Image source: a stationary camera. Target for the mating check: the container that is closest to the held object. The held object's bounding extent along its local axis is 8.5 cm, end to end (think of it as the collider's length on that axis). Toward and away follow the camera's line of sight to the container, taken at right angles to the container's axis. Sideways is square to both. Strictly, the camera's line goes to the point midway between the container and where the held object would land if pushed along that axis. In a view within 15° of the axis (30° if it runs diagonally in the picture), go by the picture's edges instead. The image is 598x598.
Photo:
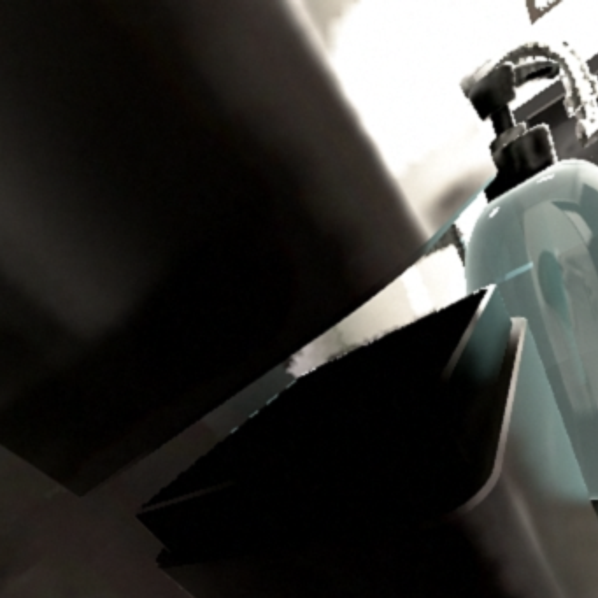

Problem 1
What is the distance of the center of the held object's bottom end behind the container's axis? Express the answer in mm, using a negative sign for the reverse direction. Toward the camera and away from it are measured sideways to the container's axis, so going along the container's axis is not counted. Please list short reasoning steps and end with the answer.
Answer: Leading end at (307, 323), container at (332, 386)
Gap along the axis ≈ 11.9 mm
Pushed straight on, it lands at (345, 382)
Its miss has a component of 3.5 px toward the viewer
Scale that way ≈ 0.98 px/mm
Offset = 3.5 / 0.98 = 3.6 mm
Answer: -3.6

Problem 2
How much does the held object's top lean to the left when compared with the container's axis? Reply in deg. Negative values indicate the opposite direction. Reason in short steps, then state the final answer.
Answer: Leading end at (307, 323)
30 mm back along its center line: (156, 135)
If it were straight, that would be at (179, 122)
The difference has a component of 27.0 px to the left
At about 7.35 px/mm, that's 27.0 / 7.35 = 3.7 mm
Its top leans asin(3.7 / 30) = 7° that way, so its leading end points to the right
Answer: +7

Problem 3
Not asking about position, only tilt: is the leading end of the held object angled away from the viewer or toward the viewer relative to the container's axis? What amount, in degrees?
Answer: 0°
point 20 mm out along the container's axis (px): (267, 286)
